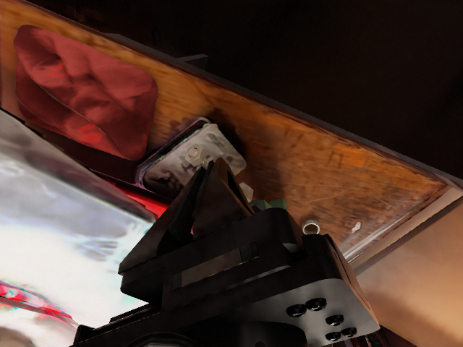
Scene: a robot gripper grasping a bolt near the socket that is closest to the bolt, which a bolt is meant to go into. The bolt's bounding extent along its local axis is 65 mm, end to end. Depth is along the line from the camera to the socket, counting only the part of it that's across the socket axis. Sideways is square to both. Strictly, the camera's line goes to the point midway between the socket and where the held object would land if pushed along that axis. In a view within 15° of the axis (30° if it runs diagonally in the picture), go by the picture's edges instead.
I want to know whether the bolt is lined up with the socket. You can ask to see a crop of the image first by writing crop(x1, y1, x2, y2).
crop(190, 130, 310, 250)
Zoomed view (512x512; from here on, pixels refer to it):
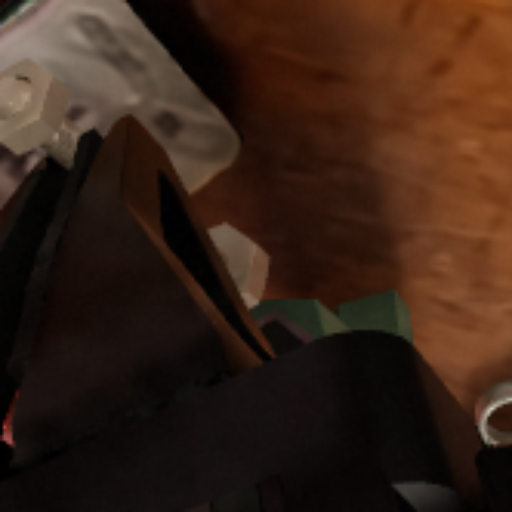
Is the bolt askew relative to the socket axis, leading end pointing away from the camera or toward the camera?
away
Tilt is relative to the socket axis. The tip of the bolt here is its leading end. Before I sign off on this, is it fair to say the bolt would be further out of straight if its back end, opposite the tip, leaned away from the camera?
No
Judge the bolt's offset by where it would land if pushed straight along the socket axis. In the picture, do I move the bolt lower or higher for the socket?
Move it lower in the picture.
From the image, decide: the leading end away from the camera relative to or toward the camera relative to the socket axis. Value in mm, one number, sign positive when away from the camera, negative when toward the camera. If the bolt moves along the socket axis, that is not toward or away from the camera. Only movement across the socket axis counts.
-1
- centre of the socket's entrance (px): (263, 363)
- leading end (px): (230, 279)
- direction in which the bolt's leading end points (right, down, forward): [0.49, 0.44, 0.75]
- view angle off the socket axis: 40 deg
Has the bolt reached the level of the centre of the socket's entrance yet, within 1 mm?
no
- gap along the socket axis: 22 mm
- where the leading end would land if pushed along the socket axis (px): (292, 330)
